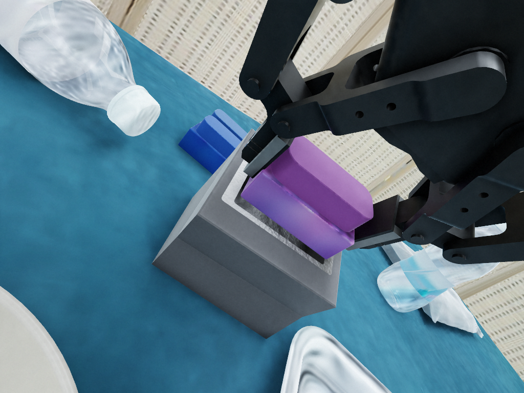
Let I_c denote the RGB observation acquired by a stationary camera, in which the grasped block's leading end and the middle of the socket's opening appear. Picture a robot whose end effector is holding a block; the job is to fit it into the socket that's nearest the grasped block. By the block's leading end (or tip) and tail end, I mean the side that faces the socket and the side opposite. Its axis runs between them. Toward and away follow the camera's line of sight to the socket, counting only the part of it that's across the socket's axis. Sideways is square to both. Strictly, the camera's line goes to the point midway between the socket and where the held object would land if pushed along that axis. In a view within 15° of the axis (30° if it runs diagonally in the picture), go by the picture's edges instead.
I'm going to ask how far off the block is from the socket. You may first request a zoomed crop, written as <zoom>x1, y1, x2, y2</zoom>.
<zoom>190, 140, 350, 300</zoom>
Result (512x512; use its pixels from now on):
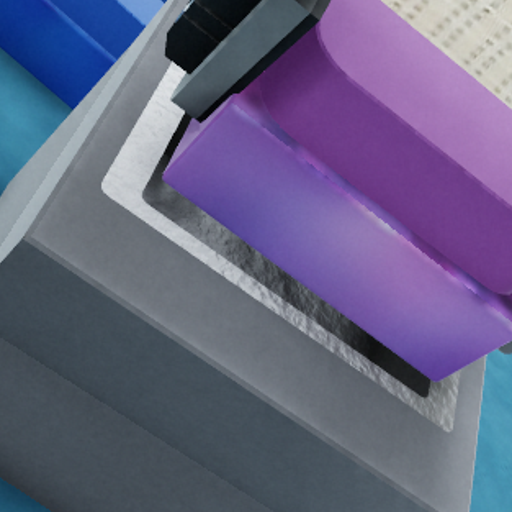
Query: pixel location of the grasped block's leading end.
(319, 229)
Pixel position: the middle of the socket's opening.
(311, 237)
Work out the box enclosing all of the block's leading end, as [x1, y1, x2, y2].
[157, 80, 448, 388]
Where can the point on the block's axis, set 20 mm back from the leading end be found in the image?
(394, 171)
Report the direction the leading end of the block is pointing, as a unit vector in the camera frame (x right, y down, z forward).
[-0.57, 0.53, 0.63]
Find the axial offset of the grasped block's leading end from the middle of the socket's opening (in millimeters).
2.4
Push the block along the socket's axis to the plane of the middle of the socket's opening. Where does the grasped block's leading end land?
(311, 235)
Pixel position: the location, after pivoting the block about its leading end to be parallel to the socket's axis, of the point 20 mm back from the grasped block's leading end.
(393, 176)
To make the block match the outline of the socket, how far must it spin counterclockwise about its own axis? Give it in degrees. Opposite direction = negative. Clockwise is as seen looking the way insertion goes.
1
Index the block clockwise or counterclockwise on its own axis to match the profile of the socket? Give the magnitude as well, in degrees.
1° counterclockwise
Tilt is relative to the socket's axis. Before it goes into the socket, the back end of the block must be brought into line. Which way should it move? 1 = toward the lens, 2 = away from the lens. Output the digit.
1
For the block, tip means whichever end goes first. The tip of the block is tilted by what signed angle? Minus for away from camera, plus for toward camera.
+4°
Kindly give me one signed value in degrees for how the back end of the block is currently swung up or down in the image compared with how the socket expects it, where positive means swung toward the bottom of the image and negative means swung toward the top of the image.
-2°
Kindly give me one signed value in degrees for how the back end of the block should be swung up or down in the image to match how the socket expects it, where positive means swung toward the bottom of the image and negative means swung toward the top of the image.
+2°
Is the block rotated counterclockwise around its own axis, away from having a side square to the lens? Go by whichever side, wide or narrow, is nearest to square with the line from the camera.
yes
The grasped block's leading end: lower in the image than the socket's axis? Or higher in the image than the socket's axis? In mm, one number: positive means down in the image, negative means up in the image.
-0.3
